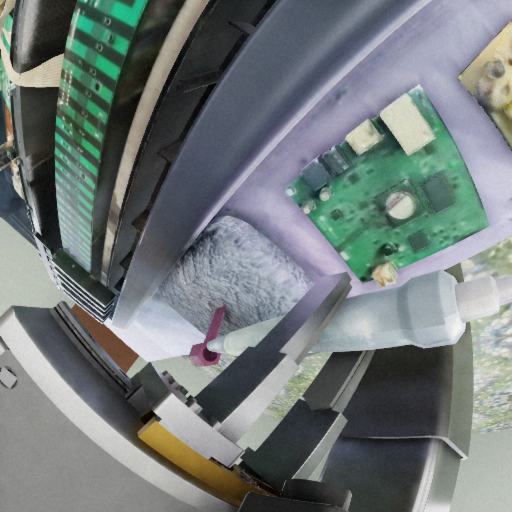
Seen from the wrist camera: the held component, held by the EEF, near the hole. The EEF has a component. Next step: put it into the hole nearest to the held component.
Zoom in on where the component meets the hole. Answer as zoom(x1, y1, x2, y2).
zoom(160, 300, 260, 400)
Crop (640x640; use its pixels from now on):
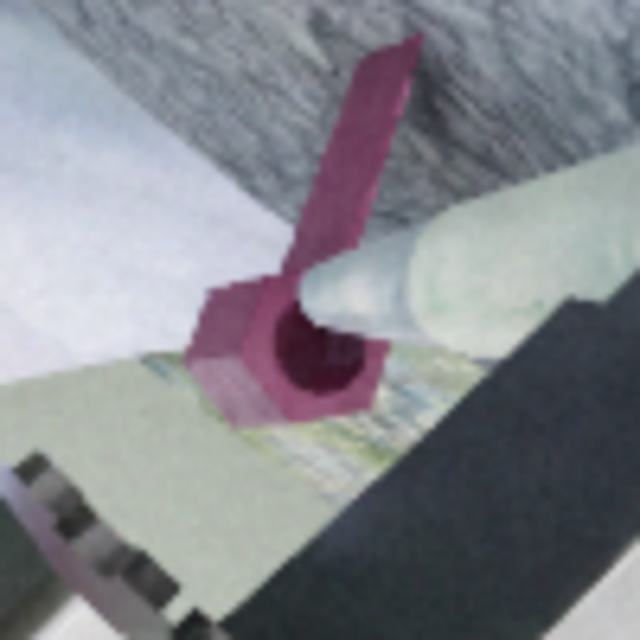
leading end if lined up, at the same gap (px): (322, 343)
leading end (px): (327, 294)
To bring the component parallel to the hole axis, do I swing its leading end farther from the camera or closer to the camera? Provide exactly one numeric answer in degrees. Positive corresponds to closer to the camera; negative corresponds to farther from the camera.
0
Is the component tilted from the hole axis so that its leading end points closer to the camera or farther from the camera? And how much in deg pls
0 degrees
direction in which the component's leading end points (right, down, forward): [-0.59, 0.32, 0.74]
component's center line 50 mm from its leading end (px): (564, 277)
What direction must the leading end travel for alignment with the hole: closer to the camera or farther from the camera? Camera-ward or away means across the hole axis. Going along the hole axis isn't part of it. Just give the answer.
closer
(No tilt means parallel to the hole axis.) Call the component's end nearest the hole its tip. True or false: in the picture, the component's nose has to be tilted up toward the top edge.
False
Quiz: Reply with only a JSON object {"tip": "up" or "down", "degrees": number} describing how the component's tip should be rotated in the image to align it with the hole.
{"tip": "down", "degrees": 4}
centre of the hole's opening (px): (320, 344)
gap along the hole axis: 0.7 mm
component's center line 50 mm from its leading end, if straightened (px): (554, 246)
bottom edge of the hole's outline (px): (330, 394)
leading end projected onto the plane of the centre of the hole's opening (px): (325, 295)
